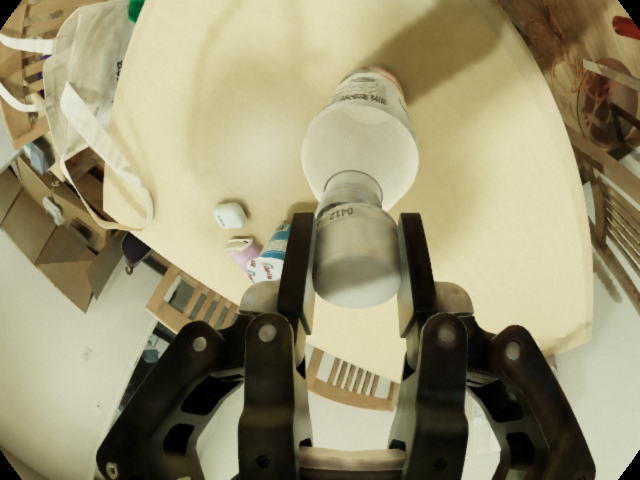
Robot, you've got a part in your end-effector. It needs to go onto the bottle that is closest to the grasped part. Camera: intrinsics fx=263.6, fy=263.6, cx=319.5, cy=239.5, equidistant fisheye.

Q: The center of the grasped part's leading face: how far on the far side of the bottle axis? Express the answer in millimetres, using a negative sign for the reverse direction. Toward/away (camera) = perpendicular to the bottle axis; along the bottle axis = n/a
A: 1.0
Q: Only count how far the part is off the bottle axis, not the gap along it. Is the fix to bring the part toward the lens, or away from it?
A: Toward the lens, 1.0 mm.
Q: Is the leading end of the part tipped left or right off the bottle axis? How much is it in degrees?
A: left, 6°
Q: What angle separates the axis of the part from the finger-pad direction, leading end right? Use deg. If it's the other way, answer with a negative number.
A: 0
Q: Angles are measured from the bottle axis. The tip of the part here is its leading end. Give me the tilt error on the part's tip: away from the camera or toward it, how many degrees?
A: Away from the camera, 4°
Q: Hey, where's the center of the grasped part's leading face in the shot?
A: (356, 237)
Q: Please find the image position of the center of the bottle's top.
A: (347, 227)
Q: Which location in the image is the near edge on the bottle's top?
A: (350, 201)
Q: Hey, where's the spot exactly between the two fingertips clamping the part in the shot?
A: (356, 229)
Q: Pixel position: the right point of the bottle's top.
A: (379, 233)
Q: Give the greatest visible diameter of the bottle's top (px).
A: 64 px
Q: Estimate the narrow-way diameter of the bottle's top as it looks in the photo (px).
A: 47 px
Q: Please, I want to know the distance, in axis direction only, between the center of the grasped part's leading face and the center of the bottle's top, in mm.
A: 3.4 mm
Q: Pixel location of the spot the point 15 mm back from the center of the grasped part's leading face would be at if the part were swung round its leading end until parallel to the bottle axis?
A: (351, 267)
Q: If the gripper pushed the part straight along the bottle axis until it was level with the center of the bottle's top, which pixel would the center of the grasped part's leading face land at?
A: (357, 231)
